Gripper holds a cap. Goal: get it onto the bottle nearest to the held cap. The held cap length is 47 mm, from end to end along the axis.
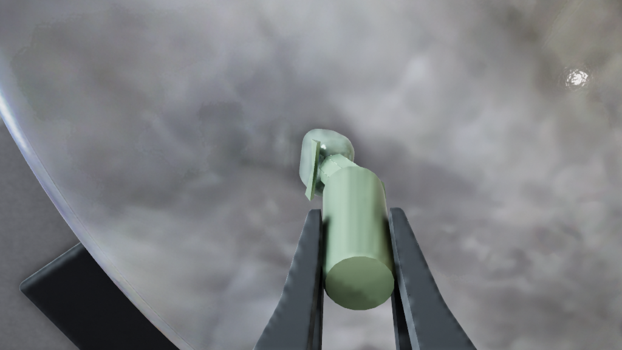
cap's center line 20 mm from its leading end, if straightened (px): (372, 209)

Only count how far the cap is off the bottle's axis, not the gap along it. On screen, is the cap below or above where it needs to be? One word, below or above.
above
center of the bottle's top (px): (365, 195)

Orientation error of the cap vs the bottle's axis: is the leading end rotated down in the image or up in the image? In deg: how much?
14 deg up
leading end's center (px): (353, 192)
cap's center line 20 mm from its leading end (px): (355, 224)

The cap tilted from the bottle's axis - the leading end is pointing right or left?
right

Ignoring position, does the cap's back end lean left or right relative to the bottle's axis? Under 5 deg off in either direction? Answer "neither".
left
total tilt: 20 deg
